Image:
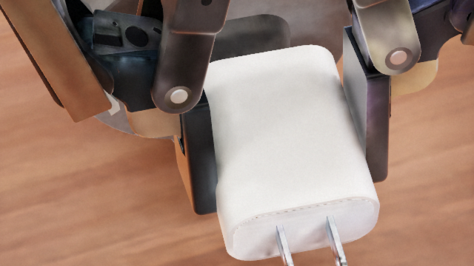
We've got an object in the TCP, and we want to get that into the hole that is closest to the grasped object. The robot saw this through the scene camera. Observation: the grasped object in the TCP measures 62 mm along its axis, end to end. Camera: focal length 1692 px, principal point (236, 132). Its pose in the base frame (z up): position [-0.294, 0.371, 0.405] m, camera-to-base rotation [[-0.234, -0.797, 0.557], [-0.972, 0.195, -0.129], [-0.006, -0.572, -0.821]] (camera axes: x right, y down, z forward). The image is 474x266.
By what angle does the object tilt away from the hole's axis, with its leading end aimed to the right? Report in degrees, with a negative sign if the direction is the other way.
1
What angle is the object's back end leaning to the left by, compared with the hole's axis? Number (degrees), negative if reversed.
1
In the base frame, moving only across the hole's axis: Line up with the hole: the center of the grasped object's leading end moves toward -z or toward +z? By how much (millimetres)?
1.7 mm -z
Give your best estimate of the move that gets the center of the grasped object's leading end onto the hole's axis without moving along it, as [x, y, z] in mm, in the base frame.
[0.0, 9.9, -1.7]
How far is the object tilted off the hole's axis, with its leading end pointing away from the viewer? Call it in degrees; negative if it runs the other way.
-1
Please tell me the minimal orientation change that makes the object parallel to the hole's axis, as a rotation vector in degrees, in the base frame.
[0, 2, 1]
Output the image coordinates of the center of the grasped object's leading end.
(260, 77)
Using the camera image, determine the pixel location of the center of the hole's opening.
(213, 54)
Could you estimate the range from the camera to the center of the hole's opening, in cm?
45.0 cm
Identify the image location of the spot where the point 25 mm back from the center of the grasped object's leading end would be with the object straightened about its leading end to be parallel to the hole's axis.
(284, 154)
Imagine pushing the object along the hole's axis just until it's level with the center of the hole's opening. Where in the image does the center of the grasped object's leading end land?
(249, 43)
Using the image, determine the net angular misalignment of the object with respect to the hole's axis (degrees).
2
